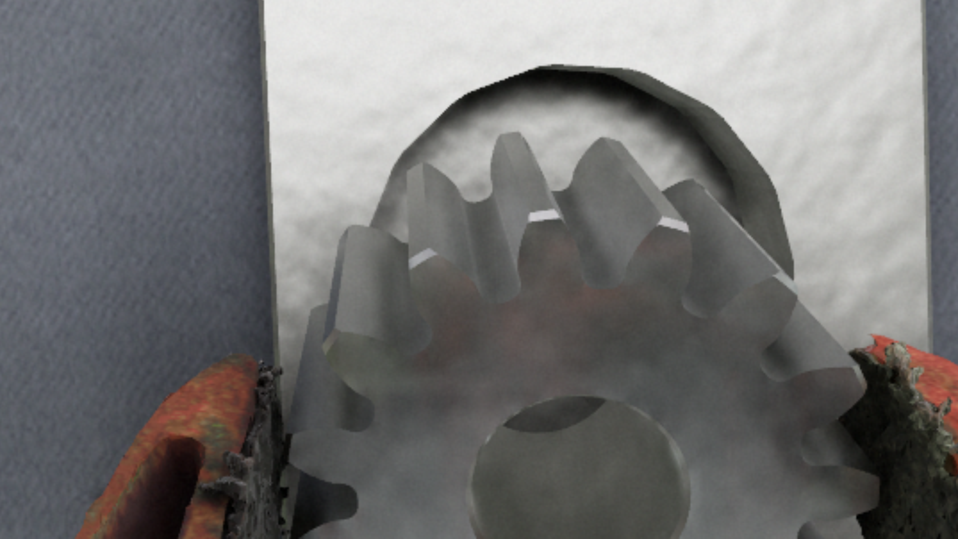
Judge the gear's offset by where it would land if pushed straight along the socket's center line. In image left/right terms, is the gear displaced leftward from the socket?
Yes
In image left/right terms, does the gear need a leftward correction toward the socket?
No
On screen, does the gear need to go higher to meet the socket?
Yes
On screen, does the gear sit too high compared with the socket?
No
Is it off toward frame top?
No
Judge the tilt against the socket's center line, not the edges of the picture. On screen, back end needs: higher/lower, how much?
Higher, 11°
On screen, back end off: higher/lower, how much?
Lower, 11°
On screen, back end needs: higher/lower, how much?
Higher, 11°
